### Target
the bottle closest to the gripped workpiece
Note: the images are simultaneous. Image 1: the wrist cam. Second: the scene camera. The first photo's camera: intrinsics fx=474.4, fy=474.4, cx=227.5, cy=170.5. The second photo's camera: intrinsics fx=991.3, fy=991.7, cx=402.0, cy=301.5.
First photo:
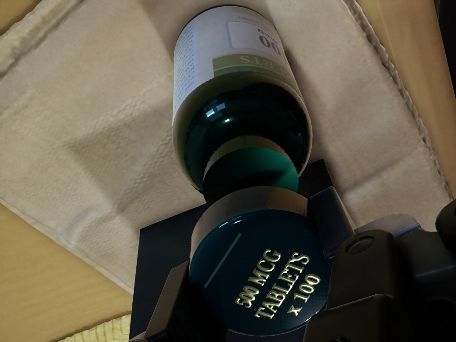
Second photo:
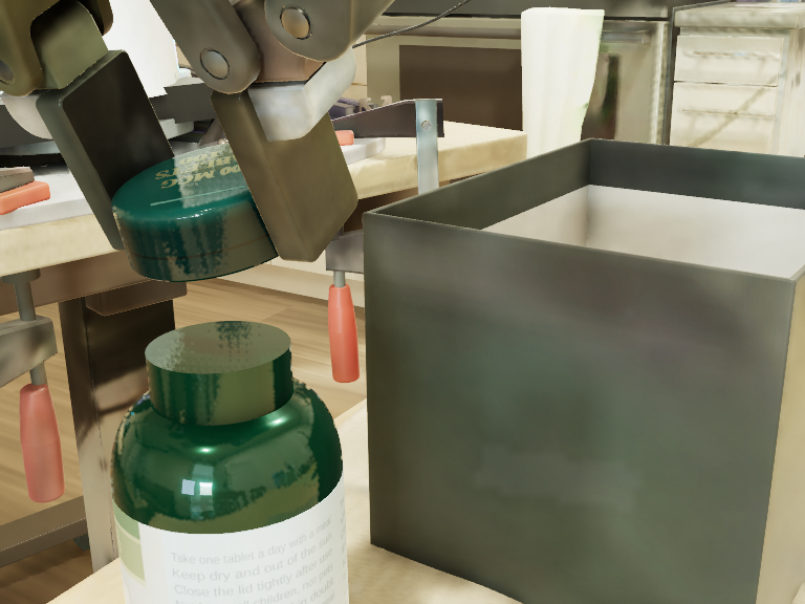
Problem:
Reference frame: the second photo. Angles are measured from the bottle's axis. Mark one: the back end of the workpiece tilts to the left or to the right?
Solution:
left
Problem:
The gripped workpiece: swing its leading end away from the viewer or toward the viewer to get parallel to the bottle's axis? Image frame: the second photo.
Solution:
Toward
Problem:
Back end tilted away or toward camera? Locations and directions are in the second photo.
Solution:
toward
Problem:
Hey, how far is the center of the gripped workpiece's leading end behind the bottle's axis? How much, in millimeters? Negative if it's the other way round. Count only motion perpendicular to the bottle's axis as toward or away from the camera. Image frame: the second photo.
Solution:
1.6
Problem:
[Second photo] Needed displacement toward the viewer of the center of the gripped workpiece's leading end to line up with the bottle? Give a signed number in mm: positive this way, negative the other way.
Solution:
1.6
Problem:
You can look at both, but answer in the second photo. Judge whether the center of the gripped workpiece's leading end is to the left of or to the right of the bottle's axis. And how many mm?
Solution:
Right, 3.2 mm
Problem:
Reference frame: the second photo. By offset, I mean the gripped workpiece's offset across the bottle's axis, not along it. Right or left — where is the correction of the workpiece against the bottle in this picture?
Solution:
Left
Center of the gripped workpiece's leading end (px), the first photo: (260, 248)
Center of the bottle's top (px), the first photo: (250, 187)
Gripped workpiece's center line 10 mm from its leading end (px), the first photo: (264, 270)
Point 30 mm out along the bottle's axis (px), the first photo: (263, 258)
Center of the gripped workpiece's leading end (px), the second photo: (225, 237)
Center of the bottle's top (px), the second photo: (218, 345)
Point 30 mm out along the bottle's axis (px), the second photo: (207, 206)
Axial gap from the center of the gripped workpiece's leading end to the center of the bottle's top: 23.0 mm
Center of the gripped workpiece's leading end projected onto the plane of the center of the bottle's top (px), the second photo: (233, 341)
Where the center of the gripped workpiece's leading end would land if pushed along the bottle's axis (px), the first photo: (251, 195)
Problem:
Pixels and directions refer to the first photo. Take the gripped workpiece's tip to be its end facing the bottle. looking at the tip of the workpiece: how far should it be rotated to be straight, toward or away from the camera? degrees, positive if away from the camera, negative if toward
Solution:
-13.2°
